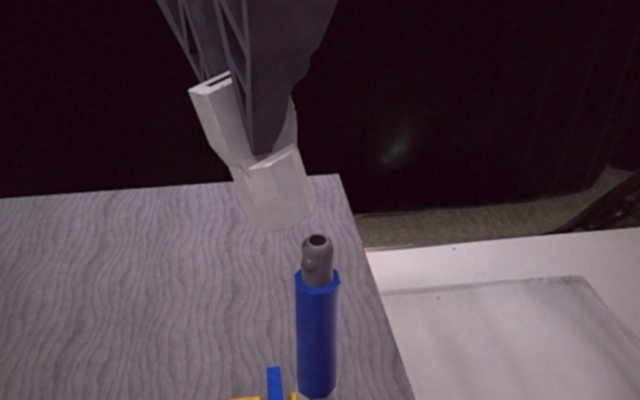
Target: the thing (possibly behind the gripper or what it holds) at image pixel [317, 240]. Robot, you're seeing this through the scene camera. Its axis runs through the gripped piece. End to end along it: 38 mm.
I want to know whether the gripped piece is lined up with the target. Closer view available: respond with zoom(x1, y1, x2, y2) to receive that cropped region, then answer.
zoom(240, 120, 400, 280)
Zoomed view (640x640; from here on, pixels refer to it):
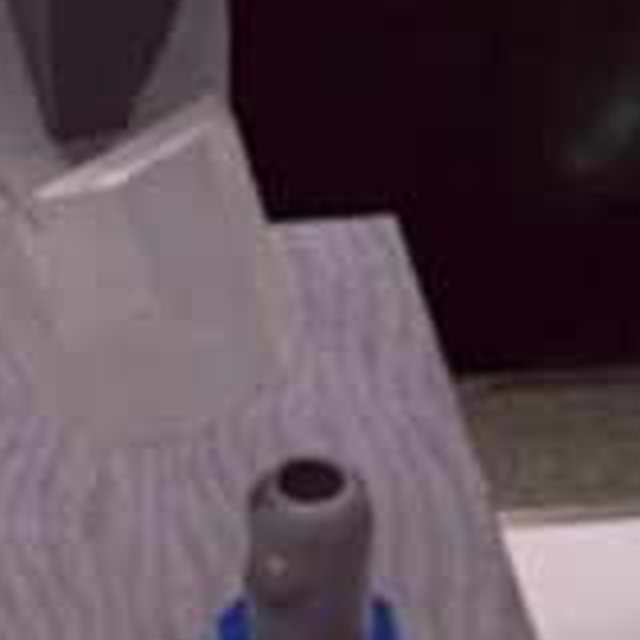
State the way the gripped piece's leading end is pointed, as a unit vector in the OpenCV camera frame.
[0.26, 0.84, 0.48]
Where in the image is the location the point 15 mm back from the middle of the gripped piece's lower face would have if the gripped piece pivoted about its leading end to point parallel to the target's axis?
x=167, y=174
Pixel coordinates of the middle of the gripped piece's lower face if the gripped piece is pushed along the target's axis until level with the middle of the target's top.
x=175, y=442
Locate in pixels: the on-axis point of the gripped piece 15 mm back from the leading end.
x=101, y=171
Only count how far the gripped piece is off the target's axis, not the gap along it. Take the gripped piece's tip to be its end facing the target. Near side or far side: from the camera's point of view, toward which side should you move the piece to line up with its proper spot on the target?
Near side
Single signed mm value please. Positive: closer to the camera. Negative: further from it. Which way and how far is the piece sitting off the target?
-4.2
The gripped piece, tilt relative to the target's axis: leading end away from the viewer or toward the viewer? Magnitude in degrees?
Toward, 6°
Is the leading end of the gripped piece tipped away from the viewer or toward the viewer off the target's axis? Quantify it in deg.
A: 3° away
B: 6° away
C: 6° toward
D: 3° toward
C
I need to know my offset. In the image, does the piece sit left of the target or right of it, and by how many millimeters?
Left of it, 8.8 mm
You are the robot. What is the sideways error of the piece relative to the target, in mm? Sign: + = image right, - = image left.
-8.8 mm
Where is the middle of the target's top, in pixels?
x=311, y=481
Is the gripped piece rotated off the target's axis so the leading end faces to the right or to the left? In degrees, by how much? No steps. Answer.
Right, 16°
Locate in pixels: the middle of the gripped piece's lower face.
x=173, y=374
